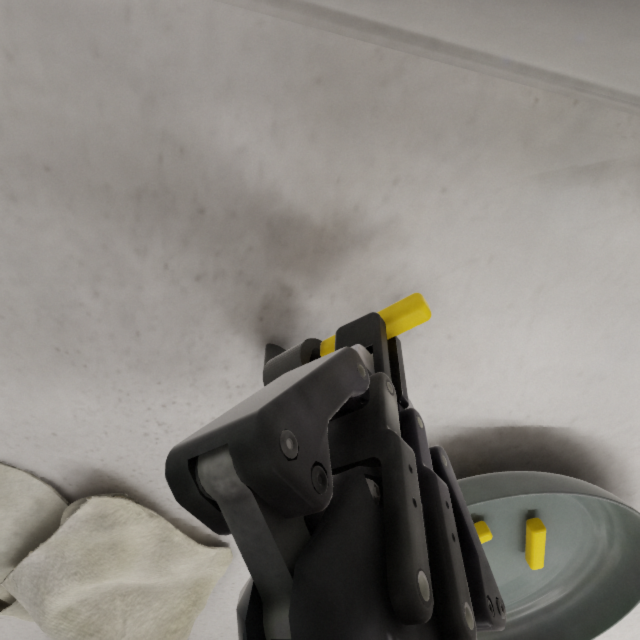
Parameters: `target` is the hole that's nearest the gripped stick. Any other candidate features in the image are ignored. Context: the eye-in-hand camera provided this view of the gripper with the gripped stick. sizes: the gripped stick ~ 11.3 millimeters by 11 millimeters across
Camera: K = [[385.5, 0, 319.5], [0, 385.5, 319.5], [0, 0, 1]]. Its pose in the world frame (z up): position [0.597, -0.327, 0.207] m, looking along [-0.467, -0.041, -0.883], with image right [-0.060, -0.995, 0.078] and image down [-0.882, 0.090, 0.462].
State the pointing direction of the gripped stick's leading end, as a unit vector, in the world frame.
[-0.52, 0.84, -0.18]
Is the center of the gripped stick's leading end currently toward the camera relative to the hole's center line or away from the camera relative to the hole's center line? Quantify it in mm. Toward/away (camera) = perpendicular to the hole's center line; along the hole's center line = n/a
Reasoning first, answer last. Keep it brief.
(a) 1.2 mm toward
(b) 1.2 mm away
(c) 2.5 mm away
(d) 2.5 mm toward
Leading end at [324, 355], hole at [320, 363]
Gap along the axis ≈ 2.0 mm
Pushed straight in, it lands at [321, 357]
Its miss has a component of 3.3 px away from the camera
Scale that way ≈ 1.31 px/mm
Offset = 3.3 / 1.31 = 2.5 mm
=> c
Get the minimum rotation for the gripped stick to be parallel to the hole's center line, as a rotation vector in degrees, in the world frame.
[-11, -5, 7]
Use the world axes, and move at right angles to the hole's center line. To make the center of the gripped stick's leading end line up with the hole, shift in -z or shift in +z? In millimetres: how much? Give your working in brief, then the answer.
Move down in the image ≈ 2.6 mm, along [-0.77, -0.36, 0.53]
Move away from the camera ≈ -2.5 mm, along [-0.24, -0.60, -0.76]
z: 2.6 × 0.53 + -2.5 × -0.76 = 3.3 mm
=> 3.3 mm +z
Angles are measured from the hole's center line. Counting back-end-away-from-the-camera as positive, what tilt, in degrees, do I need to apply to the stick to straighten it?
-14 degrees
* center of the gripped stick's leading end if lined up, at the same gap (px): [323, 362]
